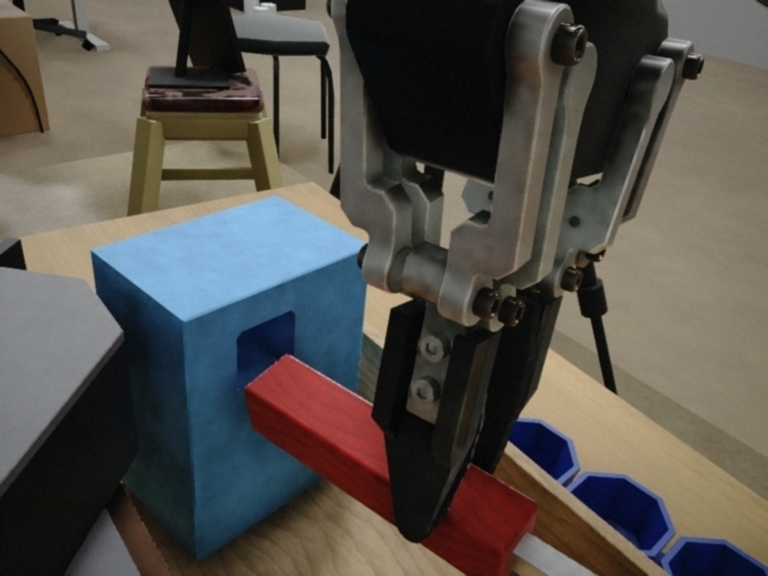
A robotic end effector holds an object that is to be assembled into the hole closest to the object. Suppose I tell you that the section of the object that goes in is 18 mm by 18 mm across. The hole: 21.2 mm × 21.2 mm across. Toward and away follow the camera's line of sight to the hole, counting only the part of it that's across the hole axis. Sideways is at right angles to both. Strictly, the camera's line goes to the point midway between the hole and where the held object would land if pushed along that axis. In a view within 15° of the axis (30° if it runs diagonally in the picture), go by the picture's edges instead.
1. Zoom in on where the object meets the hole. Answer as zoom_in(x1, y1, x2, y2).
zoom_in(150, 250, 400, 500)
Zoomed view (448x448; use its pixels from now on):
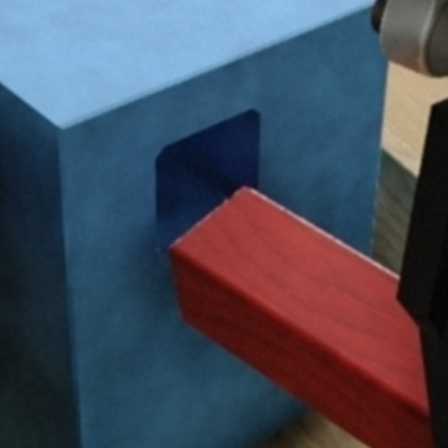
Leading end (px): x=210, y=249
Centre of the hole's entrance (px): x=209, y=181
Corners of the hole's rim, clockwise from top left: x=154, y=150, x=260, y=104, x=257, y=207, x=156, y=258
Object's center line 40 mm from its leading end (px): x=405, y=375
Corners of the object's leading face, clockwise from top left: x=161, y=245, x=243, y=178, x=254, y=253, x=177, y=321
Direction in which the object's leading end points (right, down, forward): [-0.79, -0.39, 0.47]
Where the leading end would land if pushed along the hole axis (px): x=184, y=230
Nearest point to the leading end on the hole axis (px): x=235, y=199
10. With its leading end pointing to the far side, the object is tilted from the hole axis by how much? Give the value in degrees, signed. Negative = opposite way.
-5
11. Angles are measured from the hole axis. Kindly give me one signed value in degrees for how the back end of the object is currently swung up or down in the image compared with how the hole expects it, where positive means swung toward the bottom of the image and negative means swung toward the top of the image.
-4°
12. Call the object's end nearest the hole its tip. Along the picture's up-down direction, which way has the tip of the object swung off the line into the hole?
Downward
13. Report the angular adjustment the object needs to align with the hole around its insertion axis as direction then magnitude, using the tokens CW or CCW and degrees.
CW 11
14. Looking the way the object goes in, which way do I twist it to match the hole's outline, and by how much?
Clockwise, 11°
